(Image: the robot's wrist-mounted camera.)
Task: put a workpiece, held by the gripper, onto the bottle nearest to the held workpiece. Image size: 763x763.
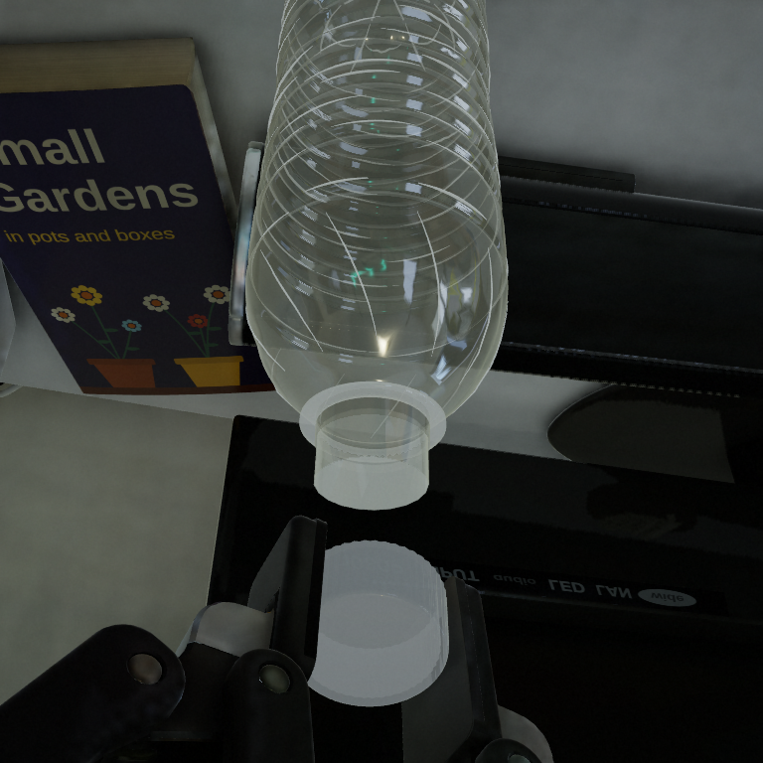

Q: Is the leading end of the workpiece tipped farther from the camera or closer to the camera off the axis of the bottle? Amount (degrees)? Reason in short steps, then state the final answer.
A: If it were straight, the workpiece would be seen about 70° from end-on
It's seen about 43° from end-on
Its rear end leans 70 - 43 = 27° closer to the camera, so its leading end points farther from the camera
Answer: 27° farther
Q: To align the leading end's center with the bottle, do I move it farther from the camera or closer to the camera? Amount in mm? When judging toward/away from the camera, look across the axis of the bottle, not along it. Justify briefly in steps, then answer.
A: Leading end at (369, 599), bottle at (371, 484)
Gap along the axis ≈ 25.5 mm
Pushed straight on, it lands at (373, 480)
Its miss has a component of 4.6 px closer to the camera
Scale that way ≈ 2.27 px/mm
Offset = 4.6 / 2.27 = 2.0 mm
Answer: 2.0 mm farther
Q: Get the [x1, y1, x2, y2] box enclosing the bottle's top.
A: [313, 456, 428, 510]
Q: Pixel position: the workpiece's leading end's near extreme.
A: (371, 539)
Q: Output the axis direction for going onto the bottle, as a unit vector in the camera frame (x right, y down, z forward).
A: [0.02, -0.82, 0.57]
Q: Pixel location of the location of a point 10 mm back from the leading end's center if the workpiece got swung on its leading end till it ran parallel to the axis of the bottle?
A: (368, 652)
